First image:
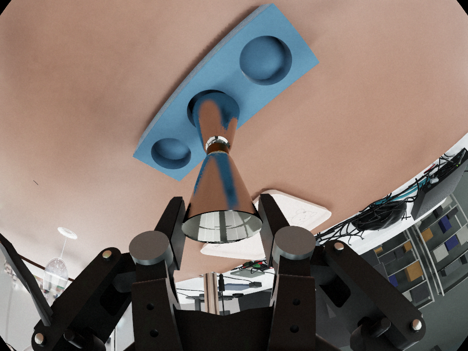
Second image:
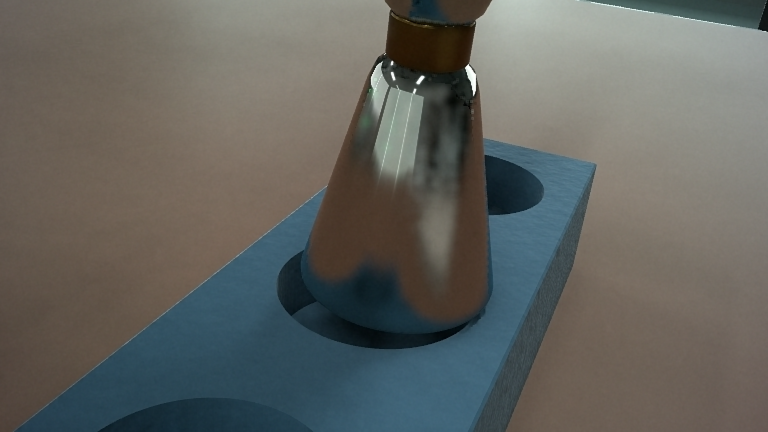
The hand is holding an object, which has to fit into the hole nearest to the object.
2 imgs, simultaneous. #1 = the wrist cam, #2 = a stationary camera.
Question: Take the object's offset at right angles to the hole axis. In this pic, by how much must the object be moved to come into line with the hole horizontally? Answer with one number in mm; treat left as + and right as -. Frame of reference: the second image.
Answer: +4 mm
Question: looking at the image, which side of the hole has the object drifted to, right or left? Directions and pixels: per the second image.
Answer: right
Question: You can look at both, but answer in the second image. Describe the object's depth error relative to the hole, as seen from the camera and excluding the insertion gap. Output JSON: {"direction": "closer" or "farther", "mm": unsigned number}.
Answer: {"direction": "farther", "mm": 2}
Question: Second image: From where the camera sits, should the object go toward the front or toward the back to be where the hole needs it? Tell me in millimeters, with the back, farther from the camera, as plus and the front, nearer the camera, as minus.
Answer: -2 mm
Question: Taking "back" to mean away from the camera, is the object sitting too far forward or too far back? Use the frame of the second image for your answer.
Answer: too far back
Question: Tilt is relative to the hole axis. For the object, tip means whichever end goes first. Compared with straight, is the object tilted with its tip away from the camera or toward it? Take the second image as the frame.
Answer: It's tilted with its tip away from the camera.
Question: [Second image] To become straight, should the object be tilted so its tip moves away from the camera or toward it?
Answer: It should be tilted so its tip moves toward the camera.
